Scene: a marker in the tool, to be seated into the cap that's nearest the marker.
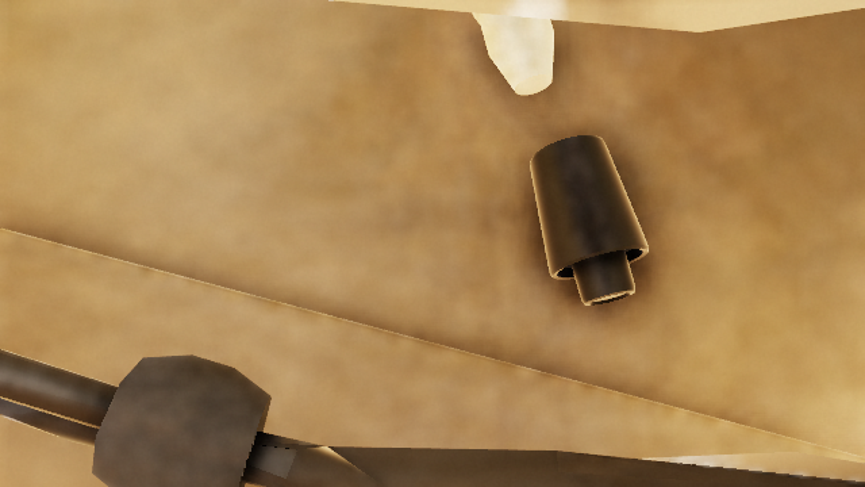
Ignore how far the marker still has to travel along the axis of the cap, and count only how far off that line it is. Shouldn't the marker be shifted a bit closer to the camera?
Yes

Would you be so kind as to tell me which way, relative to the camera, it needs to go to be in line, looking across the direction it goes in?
Toward the camera

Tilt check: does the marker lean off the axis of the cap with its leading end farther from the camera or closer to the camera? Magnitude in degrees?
0°
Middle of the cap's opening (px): (566, 153)
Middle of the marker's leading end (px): (533, 85)
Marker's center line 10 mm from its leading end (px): (521, 44)
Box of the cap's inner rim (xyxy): [531, 136, 603, 169]
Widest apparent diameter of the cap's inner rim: 75 px
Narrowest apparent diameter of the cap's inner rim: 25 px
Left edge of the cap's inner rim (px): (531, 164)
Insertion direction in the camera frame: [0.21, 0.94, -0.28]
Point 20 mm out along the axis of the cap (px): (541, 66)
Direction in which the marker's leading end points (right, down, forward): [0.22, 0.94, -0.27]
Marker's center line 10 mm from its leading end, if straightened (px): (521, 44)
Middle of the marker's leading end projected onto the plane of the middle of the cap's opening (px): (555, 160)
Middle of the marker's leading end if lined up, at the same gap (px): (544, 78)
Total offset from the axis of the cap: 0.0030 m
